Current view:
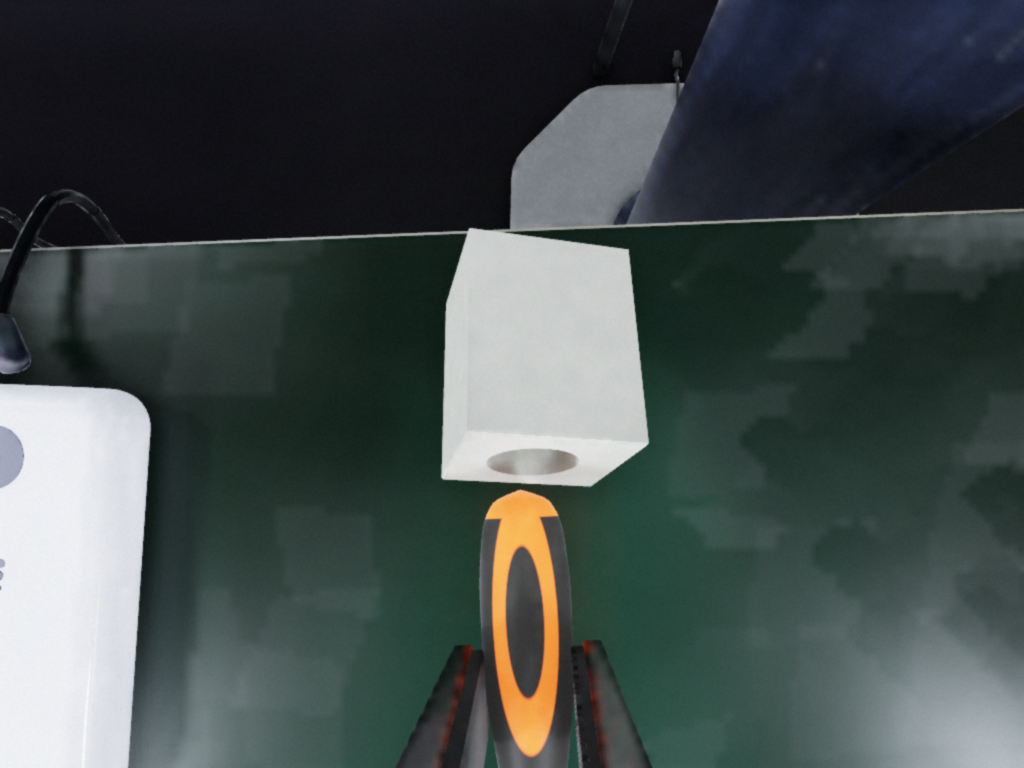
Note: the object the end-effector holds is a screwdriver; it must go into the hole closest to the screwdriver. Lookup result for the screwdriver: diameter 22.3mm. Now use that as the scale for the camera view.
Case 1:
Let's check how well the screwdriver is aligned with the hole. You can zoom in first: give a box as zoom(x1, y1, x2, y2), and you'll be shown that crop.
zoom(270, 278, 760, 768)
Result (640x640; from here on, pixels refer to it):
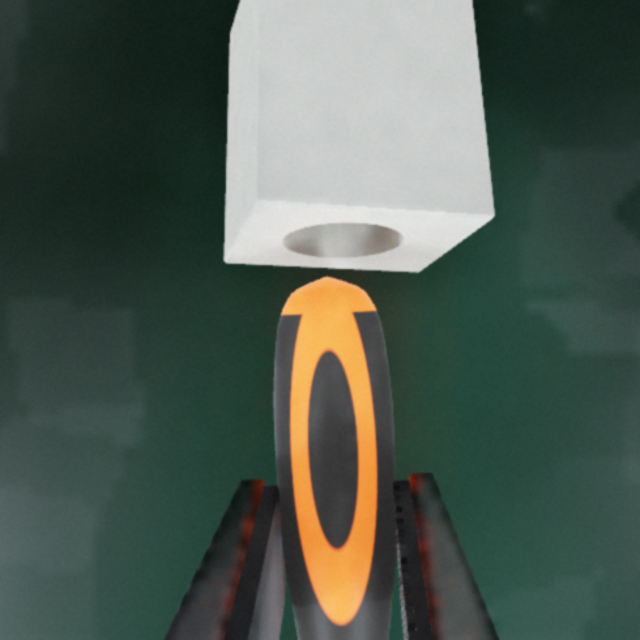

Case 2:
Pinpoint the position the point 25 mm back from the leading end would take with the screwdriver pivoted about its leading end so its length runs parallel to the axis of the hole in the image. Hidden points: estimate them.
(330, 410)

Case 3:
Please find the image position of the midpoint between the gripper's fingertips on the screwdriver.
(339, 540)

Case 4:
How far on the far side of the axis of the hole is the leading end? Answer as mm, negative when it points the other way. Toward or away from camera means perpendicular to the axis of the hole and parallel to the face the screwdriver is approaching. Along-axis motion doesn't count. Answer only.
2.8

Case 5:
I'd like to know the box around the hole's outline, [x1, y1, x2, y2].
[282, 222, 403, 257]

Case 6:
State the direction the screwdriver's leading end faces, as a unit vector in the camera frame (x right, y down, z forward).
[-0.04, -0.98, 0.20]

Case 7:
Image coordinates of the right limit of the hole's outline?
(403, 239)

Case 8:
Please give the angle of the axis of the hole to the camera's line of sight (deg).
73.4

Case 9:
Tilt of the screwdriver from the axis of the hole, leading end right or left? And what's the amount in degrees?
1.2 degrees left

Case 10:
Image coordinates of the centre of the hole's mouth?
(342, 241)

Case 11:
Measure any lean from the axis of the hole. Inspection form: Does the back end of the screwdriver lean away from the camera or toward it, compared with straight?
The back end leans 12.1° away from the camera.

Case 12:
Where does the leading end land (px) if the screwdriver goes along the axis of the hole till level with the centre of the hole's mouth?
(326, 245)

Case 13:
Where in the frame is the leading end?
(327, 276)
